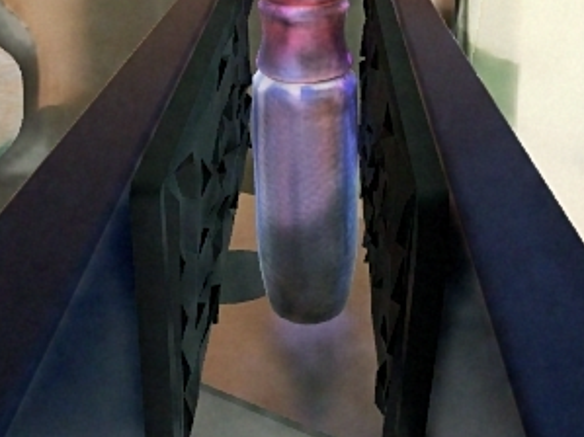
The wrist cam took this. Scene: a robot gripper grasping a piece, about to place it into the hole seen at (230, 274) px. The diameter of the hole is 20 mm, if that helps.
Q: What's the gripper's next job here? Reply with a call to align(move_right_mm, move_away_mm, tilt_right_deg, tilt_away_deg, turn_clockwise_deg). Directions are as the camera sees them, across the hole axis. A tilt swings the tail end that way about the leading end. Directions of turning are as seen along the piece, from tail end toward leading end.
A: align(-12.5, 13.3, 0, 13, 0)
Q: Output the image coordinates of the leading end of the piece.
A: (308,301)
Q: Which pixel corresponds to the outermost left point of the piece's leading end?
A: (267,304)
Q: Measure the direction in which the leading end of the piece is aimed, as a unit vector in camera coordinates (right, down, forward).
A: [0.02, 0.93, 0.36]
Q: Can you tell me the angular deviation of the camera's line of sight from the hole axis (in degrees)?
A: 64 degrees
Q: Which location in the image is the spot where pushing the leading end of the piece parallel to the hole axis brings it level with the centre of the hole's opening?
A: (308,310)
